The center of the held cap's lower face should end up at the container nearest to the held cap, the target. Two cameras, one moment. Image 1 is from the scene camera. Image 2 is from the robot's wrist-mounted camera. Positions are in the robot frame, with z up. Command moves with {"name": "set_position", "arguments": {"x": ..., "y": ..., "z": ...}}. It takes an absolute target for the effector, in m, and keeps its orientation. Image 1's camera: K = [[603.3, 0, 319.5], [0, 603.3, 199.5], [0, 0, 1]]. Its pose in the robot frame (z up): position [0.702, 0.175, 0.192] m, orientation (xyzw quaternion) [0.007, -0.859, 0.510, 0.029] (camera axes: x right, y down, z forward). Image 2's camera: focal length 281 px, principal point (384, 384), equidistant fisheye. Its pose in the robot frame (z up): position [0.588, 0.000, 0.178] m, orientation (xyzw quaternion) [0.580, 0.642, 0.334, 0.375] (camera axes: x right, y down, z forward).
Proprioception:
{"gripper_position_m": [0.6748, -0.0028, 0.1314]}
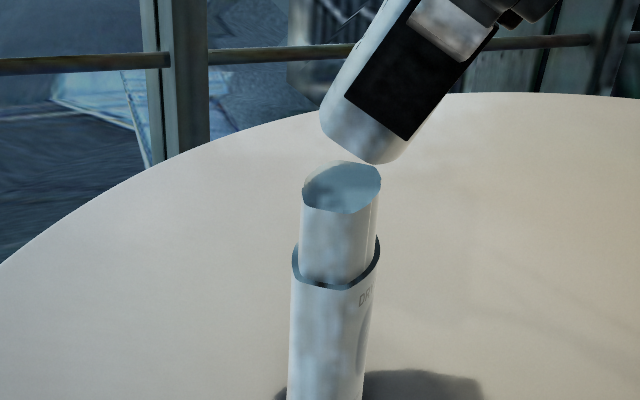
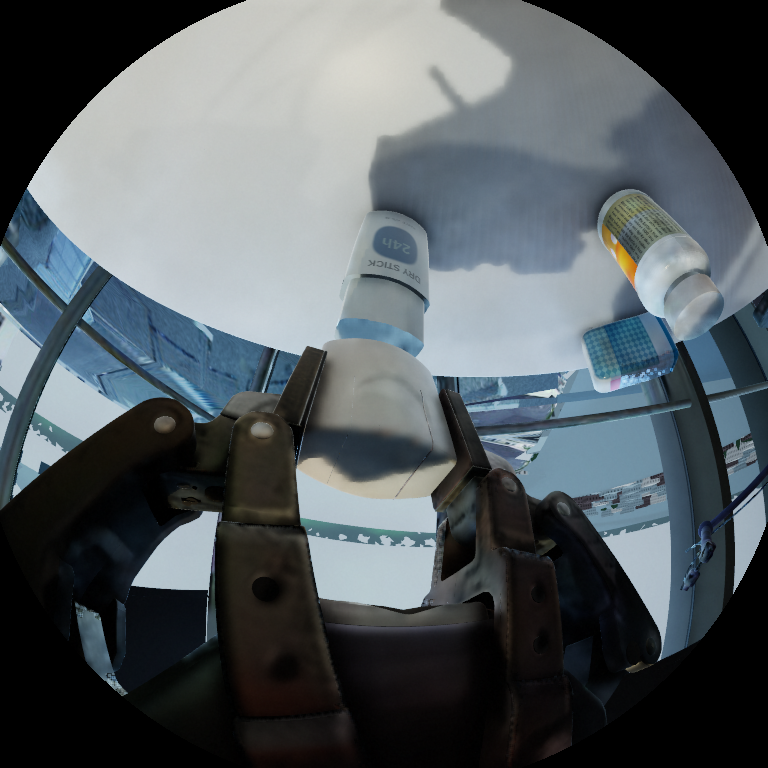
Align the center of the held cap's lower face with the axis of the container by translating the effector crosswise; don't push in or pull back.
{"name": "set_position", "arguments": {"x": 0.6798, "y": -0.0029, "z": 0.1314}}
